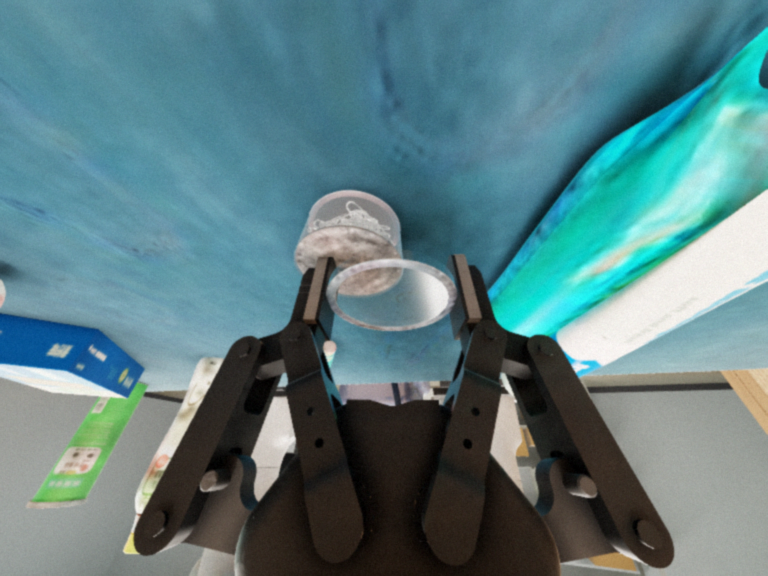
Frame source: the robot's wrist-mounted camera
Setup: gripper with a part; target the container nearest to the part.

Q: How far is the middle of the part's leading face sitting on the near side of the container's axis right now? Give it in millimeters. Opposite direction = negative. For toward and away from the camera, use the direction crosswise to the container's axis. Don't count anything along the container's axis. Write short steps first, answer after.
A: Leading end at (391, 292), container at (349, 267)
Gap along the axis ≈ 18.3 mm
Pushed straight on, it lands at (391, 264)
Its miss has a component of 6.6 px to the near side
Scale that way ≈ 1.19 px/mm
Offset = 6.6 / 1.19 = 5.5 mm
So: 5.5

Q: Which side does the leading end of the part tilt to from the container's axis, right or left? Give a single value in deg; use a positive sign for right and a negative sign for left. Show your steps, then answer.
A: Leading end at (391, 292)
10 mm back along its center line: (391, 310)
If it were straight, that would be at (390, 310)
The difference has a component of 0.2 px right
At about 2.15 px/mm, that's 0.2 / 2.15 = 0.1 mm
Its tail end leans asin(0.1 / 10) = 1° that way, so its leading end points left
So: -1
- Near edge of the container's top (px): (348, 225)
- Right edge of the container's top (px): (403, 271)
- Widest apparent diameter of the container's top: 110 px
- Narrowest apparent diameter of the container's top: 69 px
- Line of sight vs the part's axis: 56°
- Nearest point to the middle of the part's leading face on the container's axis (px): (345, 295)
